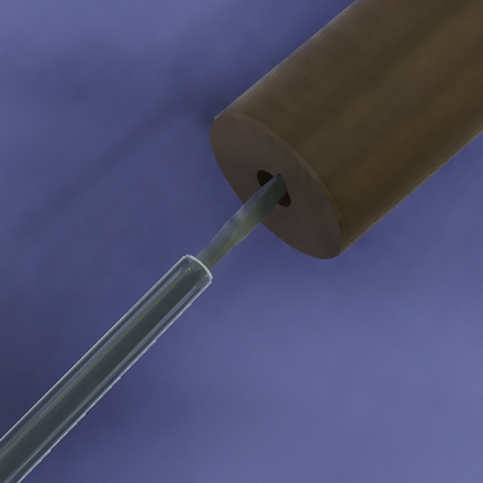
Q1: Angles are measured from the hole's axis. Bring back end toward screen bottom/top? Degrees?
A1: Toward screen top, 5.0°
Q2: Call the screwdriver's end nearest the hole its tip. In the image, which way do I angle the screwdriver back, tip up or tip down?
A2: Tip down
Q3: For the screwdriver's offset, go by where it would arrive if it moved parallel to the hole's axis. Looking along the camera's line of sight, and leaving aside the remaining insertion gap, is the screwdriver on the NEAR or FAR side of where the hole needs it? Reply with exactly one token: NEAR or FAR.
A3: NEAR
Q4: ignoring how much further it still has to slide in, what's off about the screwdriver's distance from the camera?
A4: it's too close
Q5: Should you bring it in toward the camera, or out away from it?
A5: Out away from it
